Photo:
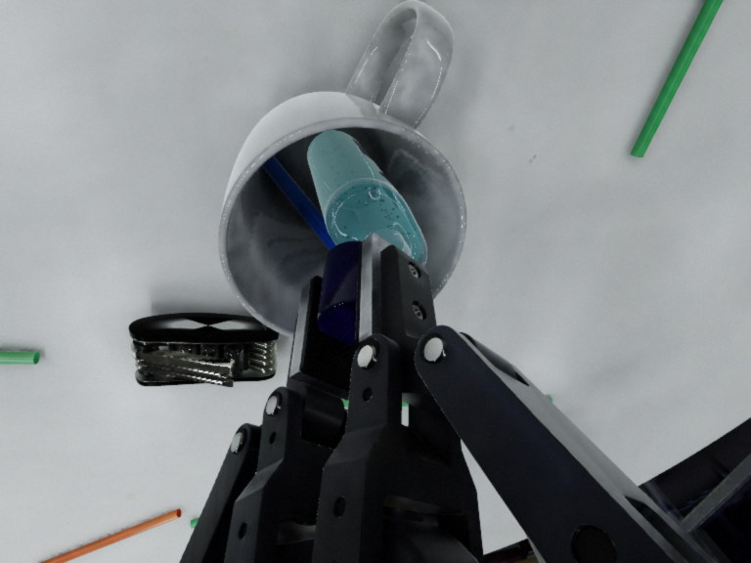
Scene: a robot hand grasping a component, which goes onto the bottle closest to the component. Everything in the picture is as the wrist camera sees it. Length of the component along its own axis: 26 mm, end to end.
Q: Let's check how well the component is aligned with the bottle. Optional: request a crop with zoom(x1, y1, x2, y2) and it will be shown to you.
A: zoom(280, 220, 480, 420)
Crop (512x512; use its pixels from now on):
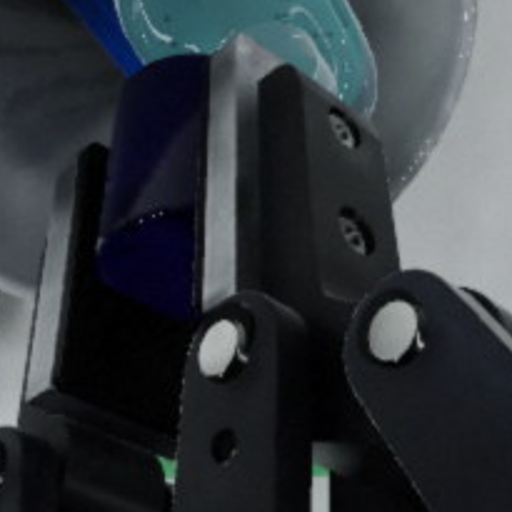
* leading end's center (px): (198, 112)
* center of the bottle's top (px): (266, 70)
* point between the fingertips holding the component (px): (205, 144)
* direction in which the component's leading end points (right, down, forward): [0.00, -0.75, 0.67]
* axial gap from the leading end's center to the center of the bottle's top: 10 mm
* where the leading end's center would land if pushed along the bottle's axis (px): (186, 78)
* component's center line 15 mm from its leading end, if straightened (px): (219, 175)
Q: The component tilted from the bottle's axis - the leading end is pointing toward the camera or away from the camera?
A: toward
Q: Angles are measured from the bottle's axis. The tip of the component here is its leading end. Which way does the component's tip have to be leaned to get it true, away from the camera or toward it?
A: Away
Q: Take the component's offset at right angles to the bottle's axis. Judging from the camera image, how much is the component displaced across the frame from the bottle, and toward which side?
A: 11 mm toward the left
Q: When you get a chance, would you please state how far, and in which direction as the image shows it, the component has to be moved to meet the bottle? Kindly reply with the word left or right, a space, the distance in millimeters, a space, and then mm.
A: right 11 mm
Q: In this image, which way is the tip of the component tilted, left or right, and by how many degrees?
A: Right, 16.0 degrees
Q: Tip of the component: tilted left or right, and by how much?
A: Right by 16.0°
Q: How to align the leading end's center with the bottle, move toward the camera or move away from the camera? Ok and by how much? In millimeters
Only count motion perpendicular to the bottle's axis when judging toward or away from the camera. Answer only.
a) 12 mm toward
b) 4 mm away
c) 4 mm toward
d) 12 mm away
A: b
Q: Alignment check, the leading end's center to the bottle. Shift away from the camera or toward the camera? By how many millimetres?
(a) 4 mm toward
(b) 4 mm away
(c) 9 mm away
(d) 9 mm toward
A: b
